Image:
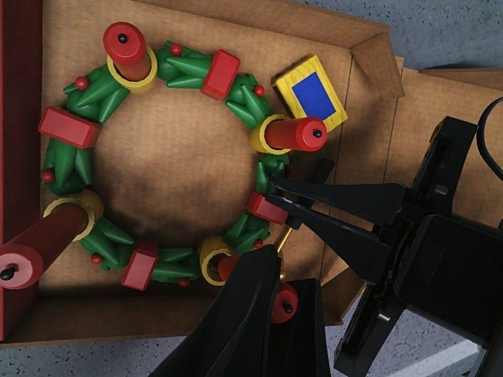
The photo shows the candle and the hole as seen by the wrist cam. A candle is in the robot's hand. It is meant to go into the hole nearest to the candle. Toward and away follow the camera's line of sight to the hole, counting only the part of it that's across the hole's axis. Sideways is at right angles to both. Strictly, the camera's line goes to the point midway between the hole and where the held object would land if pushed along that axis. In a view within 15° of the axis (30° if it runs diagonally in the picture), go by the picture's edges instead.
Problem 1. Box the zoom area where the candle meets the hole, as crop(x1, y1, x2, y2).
crop(170, 200, 270, 300)
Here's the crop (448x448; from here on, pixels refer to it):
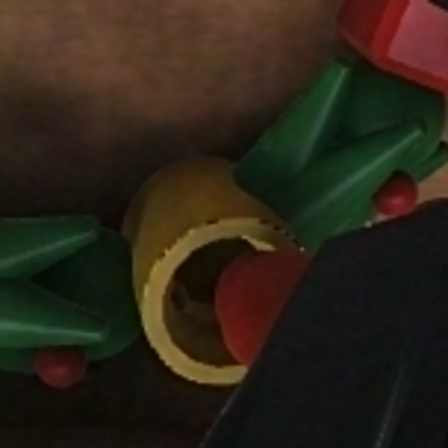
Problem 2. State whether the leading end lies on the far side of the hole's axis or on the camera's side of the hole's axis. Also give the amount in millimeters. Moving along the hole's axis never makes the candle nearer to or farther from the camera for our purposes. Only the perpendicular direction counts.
1 mm to the camera's side
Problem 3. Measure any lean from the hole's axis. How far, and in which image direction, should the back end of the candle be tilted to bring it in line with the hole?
11° to the left
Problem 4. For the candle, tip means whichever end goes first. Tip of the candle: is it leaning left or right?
Left.
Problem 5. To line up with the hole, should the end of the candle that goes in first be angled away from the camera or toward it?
toward
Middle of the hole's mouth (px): (230,302)
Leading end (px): (255,293)
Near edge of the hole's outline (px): (204,244)
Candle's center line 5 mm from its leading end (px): (267,301)
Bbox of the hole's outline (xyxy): [162, 237, 297, 366]
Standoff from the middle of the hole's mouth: 4 mm
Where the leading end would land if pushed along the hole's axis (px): (249,282)
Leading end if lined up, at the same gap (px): (235,313)
